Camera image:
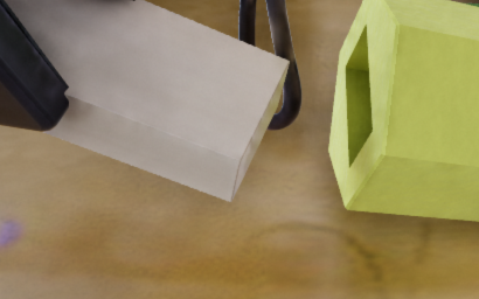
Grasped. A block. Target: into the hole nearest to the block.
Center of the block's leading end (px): (261,131)
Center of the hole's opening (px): (357,96)
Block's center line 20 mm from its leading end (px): (151,87)
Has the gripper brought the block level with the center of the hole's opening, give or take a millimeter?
No
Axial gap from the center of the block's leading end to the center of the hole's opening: 19 mm
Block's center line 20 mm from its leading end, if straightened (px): (140,115)
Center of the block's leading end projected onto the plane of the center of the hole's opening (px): (360,143)
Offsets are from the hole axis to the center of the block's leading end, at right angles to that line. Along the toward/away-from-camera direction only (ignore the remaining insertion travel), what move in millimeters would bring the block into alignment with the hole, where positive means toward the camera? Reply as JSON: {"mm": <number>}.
{"mm": -6}
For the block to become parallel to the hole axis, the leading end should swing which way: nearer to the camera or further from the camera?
Further
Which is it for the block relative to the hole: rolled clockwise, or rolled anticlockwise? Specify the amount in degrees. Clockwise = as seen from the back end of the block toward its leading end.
3° anticlockwise
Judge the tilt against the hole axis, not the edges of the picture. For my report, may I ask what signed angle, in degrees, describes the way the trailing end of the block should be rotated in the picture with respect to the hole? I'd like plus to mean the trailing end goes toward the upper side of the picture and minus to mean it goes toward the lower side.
-14°
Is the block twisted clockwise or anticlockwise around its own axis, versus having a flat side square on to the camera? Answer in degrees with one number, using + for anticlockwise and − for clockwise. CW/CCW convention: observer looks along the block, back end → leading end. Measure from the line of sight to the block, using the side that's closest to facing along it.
35
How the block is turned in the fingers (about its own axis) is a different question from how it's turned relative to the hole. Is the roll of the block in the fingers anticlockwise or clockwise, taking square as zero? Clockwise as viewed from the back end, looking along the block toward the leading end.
Anticlockwise
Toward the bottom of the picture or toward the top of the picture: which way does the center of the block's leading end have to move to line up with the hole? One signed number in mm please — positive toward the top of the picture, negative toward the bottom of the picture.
9
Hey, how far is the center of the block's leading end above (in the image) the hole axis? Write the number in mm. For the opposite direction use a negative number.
-9
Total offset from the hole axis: 11 mm
